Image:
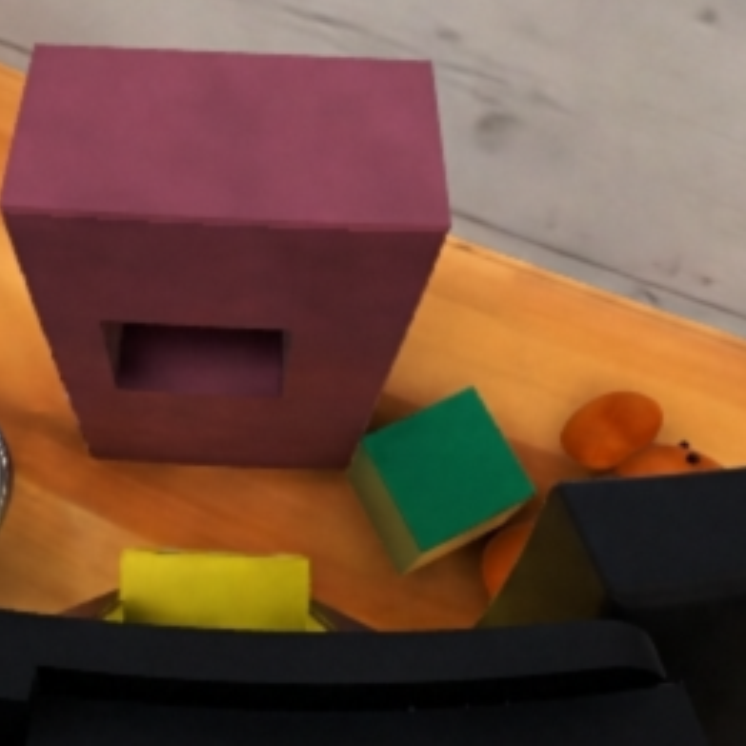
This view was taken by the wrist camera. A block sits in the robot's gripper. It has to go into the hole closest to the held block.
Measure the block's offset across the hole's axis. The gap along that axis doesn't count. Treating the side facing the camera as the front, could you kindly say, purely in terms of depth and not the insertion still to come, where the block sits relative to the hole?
Behind it
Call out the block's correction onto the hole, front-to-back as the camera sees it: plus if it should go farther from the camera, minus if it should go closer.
-2.3 mm
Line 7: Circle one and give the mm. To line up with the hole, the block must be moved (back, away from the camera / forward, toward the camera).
Forward, toward the camera, 2.3 mm
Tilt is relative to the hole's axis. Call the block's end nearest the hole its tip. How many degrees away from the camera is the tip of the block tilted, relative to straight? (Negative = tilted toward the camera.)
-13°
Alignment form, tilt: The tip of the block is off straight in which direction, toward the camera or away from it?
The tip is off straight by 13° toward the camera.
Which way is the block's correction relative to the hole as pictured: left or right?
Left
